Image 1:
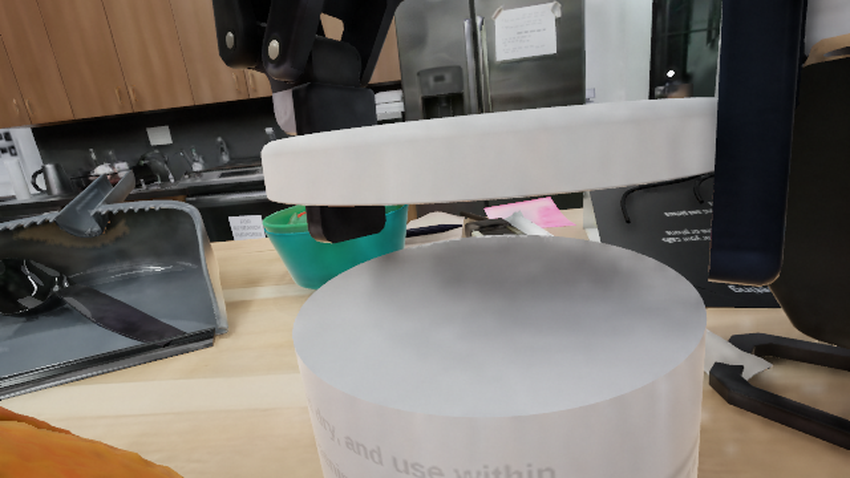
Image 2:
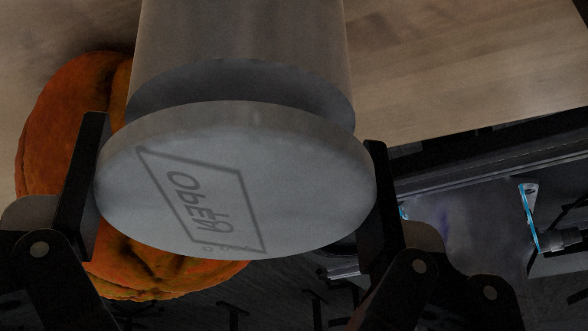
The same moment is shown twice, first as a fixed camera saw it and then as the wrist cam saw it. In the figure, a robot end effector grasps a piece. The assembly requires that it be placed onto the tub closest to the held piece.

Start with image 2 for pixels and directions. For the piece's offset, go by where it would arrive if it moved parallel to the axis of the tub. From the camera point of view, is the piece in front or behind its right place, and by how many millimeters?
In front, 5.4 mm

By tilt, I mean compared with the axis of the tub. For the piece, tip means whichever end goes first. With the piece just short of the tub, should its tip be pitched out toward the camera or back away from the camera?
Out toward the camera

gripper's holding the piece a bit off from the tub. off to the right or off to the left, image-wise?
to the left

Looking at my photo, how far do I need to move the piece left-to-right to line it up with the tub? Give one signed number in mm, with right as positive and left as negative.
+0.8 mm
